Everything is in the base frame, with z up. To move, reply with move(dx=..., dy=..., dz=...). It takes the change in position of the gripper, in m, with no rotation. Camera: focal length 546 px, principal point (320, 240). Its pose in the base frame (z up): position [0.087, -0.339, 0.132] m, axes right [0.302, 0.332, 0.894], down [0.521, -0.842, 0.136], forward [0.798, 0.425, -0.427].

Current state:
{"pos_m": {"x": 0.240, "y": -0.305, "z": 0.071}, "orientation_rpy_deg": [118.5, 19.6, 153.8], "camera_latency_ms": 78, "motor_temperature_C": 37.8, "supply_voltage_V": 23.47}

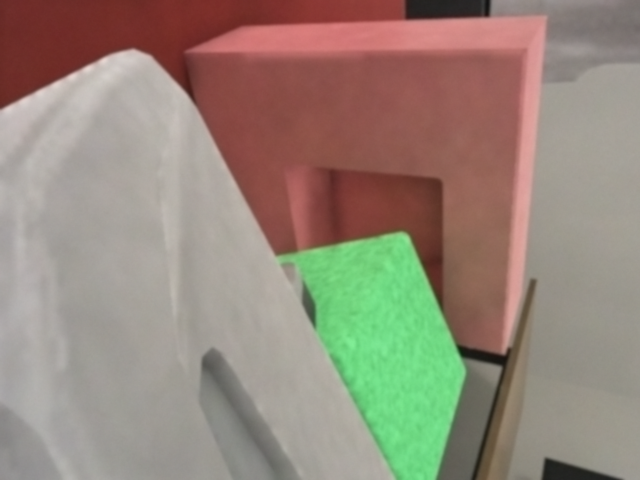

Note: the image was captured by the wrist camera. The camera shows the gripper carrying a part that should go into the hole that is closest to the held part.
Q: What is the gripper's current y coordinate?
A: -0.305

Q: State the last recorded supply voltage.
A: 23.47 V

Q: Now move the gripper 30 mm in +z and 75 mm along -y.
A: move(dx=0.000, dy=-0.075, dz=0.030)

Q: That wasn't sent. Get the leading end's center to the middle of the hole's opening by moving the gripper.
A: move(dx=-0.004, dy=0.025, dz=-0.006)
